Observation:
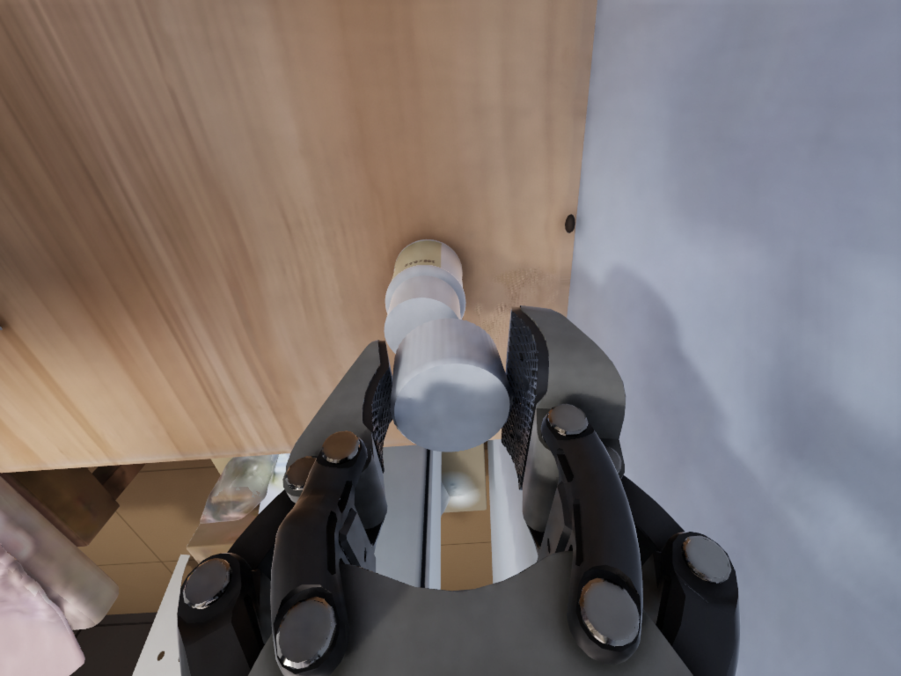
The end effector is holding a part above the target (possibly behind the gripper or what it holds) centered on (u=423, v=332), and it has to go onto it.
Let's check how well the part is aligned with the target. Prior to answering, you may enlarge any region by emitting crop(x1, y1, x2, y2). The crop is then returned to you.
crop(350, 230, 540, 420)
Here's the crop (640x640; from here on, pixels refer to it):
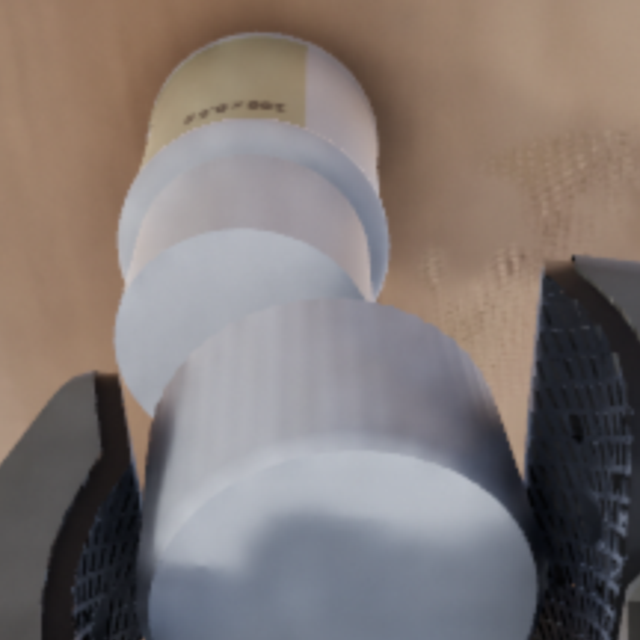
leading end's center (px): [325, 453]
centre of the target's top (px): [245, 346]
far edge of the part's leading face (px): [317, 589]
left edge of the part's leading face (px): [147, 453]
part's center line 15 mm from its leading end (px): [337, 545]
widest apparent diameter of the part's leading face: 354 px
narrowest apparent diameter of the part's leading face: 289 px
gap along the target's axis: 27 mm
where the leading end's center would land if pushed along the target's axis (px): [324, 324]

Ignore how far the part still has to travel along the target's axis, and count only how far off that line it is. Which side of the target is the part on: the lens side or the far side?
the lens side

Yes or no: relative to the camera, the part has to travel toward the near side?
No

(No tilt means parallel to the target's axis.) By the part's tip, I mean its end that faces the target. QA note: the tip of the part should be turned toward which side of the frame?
Right

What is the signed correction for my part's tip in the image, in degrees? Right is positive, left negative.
4°

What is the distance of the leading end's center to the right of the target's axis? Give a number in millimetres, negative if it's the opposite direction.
9

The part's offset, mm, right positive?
9 mm

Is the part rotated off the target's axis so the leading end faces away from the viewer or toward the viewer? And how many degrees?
1° away
